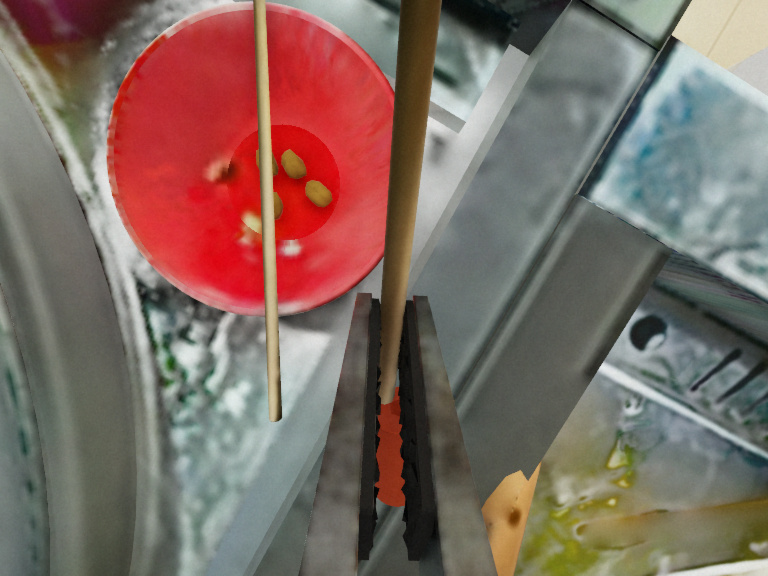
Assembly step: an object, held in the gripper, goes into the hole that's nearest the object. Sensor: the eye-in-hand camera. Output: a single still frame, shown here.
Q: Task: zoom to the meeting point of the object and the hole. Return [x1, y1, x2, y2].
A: [310, 300, 500, 490]
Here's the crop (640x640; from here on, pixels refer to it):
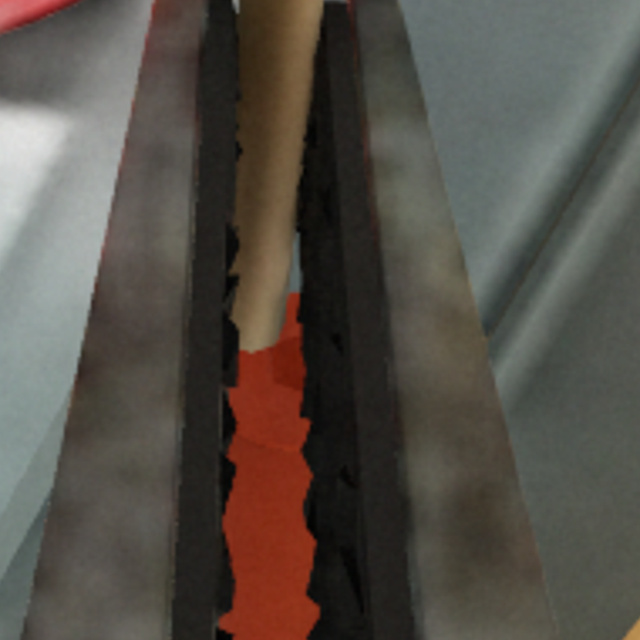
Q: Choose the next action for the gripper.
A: Swing the object's back end 3° left and 11° away from the camera, pivoting on its leading end. Move the object 0.52 cm right and 0.67 cm away from the camera. Then guide it straight in.
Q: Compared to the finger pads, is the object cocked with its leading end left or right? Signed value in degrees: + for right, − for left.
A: 0
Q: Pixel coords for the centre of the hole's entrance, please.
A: (298, 362)
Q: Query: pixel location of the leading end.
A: (250, 329)
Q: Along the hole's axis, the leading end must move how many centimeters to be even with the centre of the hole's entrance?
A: 1.15 cm
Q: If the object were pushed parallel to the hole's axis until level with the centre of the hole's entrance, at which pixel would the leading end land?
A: (249, 410)
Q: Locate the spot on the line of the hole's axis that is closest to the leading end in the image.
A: (301, 283)
